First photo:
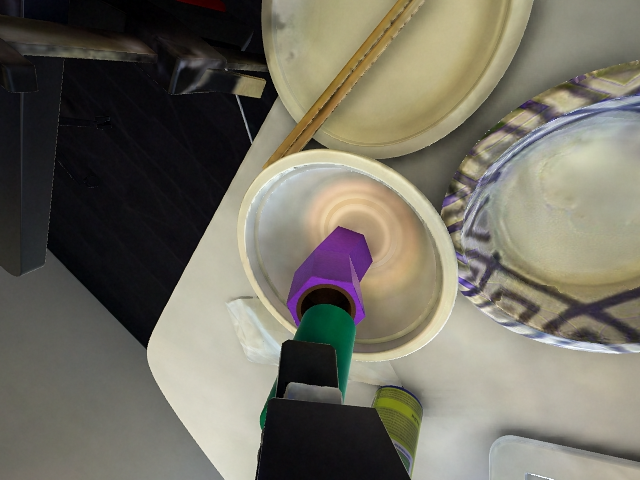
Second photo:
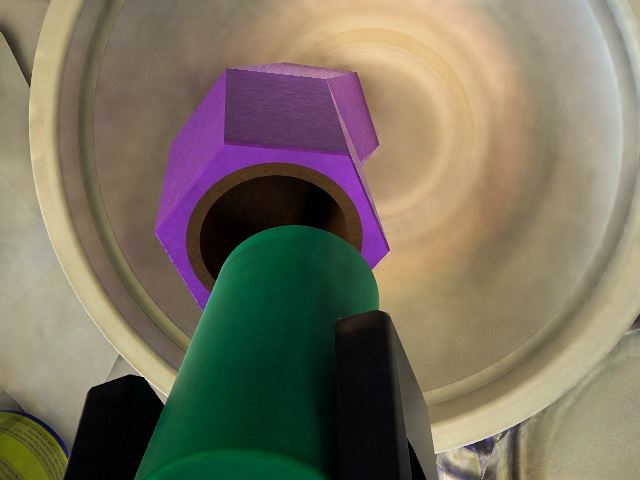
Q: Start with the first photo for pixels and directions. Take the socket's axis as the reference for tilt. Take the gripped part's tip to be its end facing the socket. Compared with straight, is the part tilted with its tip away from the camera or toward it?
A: It's tilted with its tip toward the camera.

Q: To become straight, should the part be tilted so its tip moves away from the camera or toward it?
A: It should be tilted so its tip moves away from the camera.

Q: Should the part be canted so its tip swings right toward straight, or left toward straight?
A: Left

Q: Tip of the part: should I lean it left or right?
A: Left.

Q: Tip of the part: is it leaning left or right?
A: Right.

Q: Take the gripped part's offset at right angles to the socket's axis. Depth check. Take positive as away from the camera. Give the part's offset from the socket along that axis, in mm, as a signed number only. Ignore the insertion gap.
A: -2.6

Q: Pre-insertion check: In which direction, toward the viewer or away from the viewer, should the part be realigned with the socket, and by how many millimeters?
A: Away from the viewer, 2.6 mm

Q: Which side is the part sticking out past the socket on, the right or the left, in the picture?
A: right

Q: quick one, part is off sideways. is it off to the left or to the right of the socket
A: to the right

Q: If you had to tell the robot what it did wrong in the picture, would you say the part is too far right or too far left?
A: I'd say it's too far right.
